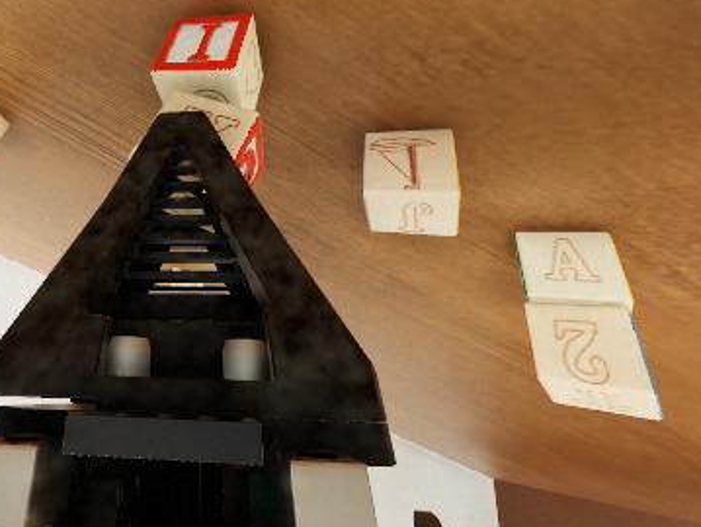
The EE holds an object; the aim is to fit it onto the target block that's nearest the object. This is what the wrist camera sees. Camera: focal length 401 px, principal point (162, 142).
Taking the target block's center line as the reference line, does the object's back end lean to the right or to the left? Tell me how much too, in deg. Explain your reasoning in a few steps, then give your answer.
Leading end at (221, 128)
20 mm back along its center line: (193, 175)
If it were straight, that would be at (206, 176)
The difference has a component of 12.5 px to the left
At about 3.23 px/mm, that's 12.5 / 3.23 = 3.9 mm
Its back end leans asin(3.9 / 20) = 11° that way, so its leading end points to the right
Final answer: 11° left
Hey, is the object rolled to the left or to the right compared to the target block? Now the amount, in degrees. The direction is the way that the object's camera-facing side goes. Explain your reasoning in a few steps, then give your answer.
Across its leading end, its midline runs from (182, 116) to (263, 141)
Matched to the target block, that would run from (183, 119) to (263, 138)
So it's rolled about 6° to the right
Final answer: 6° right
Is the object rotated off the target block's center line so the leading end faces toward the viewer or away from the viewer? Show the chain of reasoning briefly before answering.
Leading end at (221, 128)
20 mm back along its center line: (193, 175)
If it were straight, that would be at (206, 176)
The difference has a component of 4.6 px away from the viewer
At about 1.69 px/mm, that's 4.6 / 1.69 = 2.7 mm
Its back end leans asin(2.7 / 20) = 8° that way, so its leading end points toward the viewer
Final answer: toward
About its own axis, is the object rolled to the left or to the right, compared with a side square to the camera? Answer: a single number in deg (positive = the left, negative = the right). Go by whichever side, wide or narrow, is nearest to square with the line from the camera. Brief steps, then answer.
Across its leading end, its midline runs from (182, 116) to (263, 141)
Square to the camera, that would run from (182, 105) to (260, 151)
So it's rolled about 24° to the left
Final answer: 24
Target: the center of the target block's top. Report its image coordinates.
(200, 103)
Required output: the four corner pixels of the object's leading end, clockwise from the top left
(173, 86), (262, 110), (265, 166), (190, 141)
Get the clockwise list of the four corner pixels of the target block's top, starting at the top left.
(147, 71), (235, 69), (249, 134), (172, 130)
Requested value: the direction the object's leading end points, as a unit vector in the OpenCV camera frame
[0.50, -0.76, 0.42]
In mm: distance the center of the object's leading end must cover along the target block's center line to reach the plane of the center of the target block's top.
6.8 mm
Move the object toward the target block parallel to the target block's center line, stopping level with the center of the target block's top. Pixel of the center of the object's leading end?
(225, 113)
